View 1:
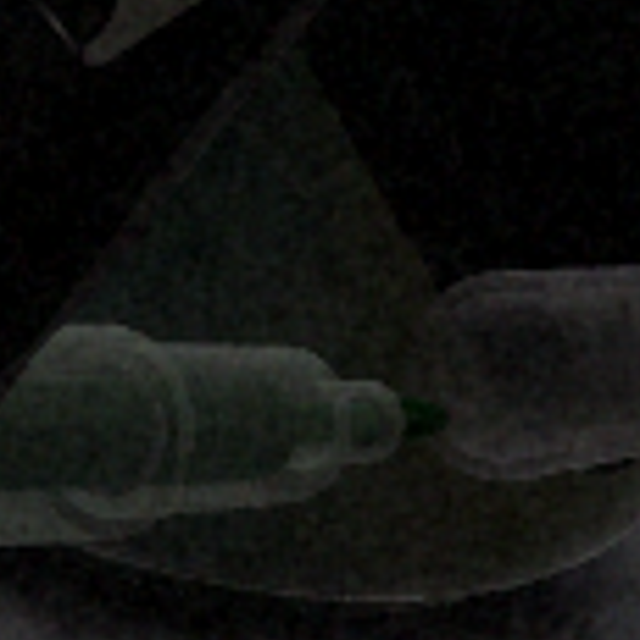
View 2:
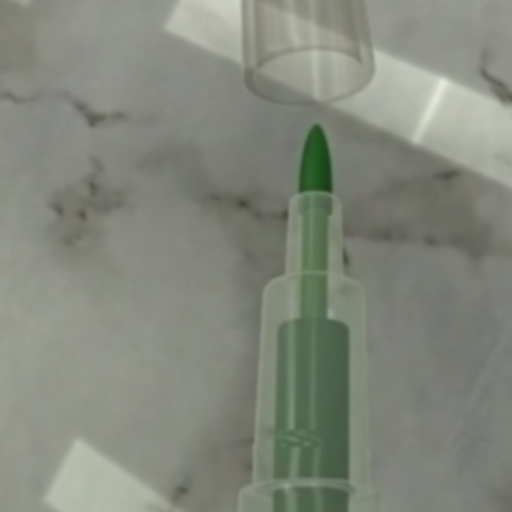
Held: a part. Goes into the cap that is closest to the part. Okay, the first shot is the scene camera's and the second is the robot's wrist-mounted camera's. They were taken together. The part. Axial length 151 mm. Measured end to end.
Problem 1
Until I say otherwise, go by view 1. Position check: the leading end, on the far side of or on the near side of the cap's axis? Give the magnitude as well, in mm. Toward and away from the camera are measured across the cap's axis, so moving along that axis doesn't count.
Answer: far side, 1.5 mm

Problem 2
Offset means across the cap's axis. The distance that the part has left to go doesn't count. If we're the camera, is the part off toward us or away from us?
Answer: away from us

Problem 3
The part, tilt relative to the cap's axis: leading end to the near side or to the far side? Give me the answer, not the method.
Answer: near side

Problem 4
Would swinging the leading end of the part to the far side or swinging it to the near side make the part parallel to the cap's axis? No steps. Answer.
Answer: far side

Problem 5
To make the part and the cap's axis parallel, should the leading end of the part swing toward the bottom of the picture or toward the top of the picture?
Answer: up

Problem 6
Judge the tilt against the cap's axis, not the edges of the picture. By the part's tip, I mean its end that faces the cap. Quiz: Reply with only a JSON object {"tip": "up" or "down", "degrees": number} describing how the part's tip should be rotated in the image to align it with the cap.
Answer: {"tip": "up", "degrees": 3}

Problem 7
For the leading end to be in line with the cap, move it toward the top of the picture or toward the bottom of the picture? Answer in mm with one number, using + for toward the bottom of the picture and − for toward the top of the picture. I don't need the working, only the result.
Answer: -1.7
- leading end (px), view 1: (446, 418)
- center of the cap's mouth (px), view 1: (498, 377)
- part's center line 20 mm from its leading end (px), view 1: (202, 428)
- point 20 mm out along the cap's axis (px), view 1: (288, 404)
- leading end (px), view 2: (316, 124)
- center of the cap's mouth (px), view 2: (309, 77)
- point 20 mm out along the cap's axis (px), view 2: (330, 330)
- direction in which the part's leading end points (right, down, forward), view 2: [0.00, -0.84, 0.54]
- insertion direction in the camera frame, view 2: [-0.09, -0.83, 0.55]
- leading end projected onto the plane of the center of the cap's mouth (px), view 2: (313, 89)
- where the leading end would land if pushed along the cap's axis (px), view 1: (476, 414)

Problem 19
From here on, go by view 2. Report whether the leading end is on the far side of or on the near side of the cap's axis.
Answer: far side
